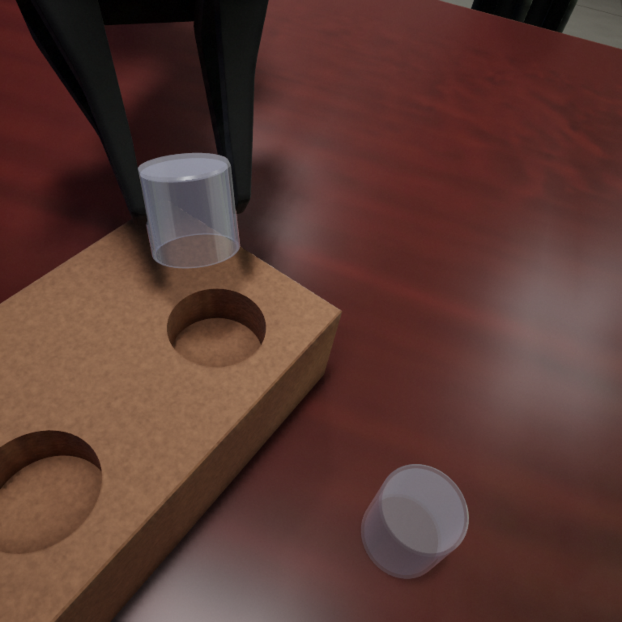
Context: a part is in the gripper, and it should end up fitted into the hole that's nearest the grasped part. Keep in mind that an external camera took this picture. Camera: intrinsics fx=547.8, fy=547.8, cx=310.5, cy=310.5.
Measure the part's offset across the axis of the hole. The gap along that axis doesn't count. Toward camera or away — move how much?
17.2 mm toward the camera.

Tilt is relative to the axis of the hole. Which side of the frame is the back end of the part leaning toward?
Left

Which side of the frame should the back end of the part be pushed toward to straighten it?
Right

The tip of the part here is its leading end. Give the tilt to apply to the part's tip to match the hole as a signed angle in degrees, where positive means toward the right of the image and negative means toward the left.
-6.3°

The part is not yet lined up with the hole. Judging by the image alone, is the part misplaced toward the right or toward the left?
Toward the left

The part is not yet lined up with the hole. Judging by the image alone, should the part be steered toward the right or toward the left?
Toward the right

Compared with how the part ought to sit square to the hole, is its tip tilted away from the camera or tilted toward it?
Toward it

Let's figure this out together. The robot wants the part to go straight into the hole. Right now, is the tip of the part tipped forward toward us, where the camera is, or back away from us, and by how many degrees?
Forward toward us, 22.3 degrees.

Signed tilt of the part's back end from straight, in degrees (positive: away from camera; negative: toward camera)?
+22.3°
